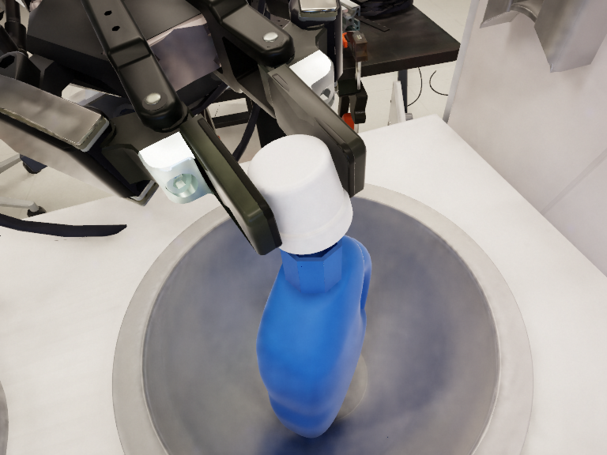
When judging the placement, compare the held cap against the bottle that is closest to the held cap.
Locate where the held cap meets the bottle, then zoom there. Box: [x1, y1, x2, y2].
[220, 140, 400, 320]
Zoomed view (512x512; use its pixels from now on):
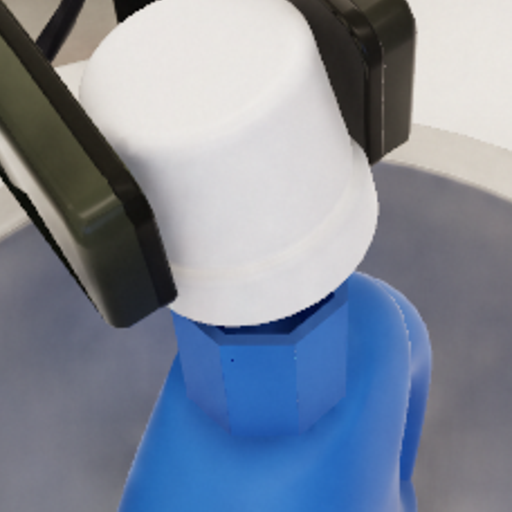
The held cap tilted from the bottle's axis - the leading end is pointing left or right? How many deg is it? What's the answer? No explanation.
12 deg right
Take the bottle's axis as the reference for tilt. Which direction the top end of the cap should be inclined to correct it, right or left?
It should be inclined to the right.
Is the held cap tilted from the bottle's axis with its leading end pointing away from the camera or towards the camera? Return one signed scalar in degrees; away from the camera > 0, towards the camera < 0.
1
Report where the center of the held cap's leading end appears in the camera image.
(255,225)
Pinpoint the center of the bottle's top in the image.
(259,272)
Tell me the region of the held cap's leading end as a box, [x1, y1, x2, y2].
[138, 136, 378, 328]
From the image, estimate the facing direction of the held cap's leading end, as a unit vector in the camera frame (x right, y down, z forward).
[0.26, 0.62, 0.74]
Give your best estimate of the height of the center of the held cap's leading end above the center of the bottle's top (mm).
8
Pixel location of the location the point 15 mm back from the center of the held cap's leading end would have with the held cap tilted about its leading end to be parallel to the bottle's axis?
(247,116)
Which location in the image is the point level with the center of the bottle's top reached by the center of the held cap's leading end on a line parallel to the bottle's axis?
(259,272)
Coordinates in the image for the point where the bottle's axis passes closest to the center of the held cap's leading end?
(256,226)
